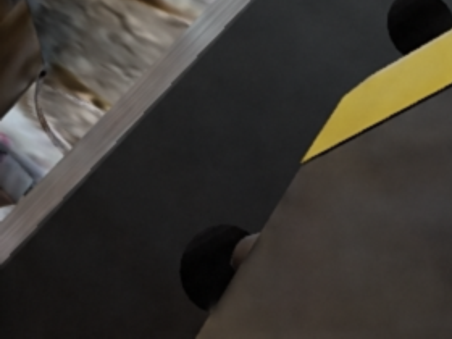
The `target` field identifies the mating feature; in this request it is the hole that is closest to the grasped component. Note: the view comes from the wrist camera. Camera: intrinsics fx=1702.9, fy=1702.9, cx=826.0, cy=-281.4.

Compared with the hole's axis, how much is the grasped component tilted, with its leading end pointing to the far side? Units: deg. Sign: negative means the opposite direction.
+3

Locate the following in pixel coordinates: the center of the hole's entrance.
(223, 269)

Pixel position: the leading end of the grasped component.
(229, 263)

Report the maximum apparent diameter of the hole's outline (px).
91

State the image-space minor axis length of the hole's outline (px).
85

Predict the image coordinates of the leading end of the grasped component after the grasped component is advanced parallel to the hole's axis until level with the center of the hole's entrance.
(222, 268)

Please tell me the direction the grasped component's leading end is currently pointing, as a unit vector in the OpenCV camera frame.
[-0.64, 0.33, 0.70]

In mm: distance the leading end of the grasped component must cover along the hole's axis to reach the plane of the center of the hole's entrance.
2.3 mm

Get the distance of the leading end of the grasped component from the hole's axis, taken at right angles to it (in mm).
0.2
